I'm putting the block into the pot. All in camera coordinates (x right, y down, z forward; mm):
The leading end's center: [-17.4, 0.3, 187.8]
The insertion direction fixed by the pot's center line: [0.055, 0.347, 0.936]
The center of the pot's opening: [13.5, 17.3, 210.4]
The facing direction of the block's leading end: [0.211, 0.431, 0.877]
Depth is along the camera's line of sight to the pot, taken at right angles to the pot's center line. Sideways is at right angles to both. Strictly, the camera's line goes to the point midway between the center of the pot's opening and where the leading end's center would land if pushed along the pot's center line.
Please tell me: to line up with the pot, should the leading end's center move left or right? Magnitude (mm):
27 mm right
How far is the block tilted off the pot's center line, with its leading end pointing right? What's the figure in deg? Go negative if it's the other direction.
8
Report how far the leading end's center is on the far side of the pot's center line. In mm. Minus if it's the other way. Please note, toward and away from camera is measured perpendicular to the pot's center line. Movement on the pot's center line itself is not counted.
14
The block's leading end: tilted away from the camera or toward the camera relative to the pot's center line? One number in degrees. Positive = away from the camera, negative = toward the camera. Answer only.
-7
